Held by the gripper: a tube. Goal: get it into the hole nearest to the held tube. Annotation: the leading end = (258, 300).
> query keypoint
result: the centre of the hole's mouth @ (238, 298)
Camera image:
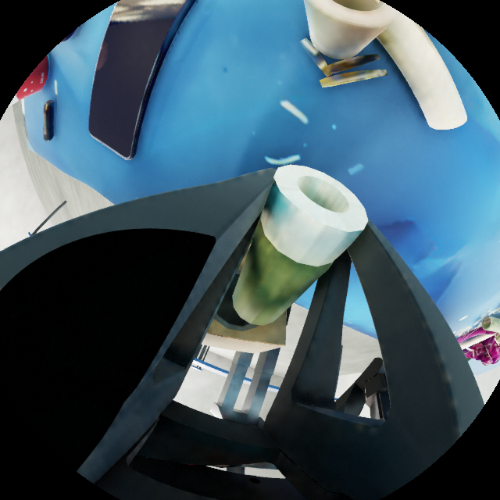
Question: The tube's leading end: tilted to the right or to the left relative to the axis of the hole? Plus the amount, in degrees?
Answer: right, 7°
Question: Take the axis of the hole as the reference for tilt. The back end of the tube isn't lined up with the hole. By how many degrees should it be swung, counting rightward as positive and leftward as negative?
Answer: +7°
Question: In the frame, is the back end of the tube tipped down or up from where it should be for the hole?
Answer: up
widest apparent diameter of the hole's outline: 56 px
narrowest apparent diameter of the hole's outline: 49 px
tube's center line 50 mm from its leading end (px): (302, 230)
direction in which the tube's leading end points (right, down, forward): [-0.23, 0.61, 0.76]
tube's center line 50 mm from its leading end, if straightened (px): (322, 241)
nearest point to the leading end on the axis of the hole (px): (240, 297)
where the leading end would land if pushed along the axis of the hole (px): (256, 301)
